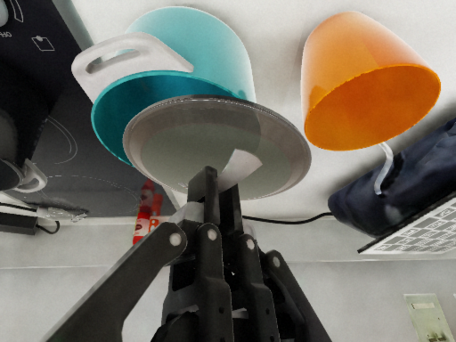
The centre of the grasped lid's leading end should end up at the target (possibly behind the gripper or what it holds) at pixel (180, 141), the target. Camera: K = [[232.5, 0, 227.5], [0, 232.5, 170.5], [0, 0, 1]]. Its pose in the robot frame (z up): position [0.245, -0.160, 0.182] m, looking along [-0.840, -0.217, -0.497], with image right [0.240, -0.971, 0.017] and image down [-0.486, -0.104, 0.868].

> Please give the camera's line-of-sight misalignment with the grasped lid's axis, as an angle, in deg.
58.9°

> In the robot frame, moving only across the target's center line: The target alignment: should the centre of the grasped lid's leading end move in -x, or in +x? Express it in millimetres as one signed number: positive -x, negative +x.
13.1

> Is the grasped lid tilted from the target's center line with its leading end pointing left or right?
right

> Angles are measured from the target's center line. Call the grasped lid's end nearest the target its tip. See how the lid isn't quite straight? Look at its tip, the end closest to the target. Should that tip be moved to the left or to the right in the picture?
Left

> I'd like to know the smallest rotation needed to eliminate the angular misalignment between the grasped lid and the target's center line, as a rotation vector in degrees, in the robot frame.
[6, 2, 0]

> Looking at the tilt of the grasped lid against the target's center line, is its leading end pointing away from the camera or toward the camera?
toward

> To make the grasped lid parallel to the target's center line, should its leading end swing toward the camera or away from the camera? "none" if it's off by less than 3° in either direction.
none

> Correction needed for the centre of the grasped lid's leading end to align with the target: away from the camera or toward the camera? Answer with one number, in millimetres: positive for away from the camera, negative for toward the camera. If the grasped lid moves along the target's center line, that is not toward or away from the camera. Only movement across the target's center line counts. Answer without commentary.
10.7

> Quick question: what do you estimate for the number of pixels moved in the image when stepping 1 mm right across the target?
1.4

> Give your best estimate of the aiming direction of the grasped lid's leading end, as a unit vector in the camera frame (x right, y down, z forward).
[0.09, -0.87, 0.48]

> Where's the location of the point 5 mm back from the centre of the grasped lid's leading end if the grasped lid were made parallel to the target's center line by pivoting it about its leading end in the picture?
(217, 167)

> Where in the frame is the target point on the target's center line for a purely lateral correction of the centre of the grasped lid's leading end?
(178, 166)

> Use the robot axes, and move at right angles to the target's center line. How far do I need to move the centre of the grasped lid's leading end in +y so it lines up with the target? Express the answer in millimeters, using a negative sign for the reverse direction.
24.1

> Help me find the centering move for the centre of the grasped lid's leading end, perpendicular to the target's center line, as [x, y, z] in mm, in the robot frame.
[-13.1, 24.1, 0.0]

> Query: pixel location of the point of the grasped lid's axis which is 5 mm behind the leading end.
(216, 167)

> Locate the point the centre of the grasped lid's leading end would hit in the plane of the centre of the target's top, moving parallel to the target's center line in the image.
(217, 134)

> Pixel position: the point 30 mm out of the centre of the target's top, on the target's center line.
(176, 179)
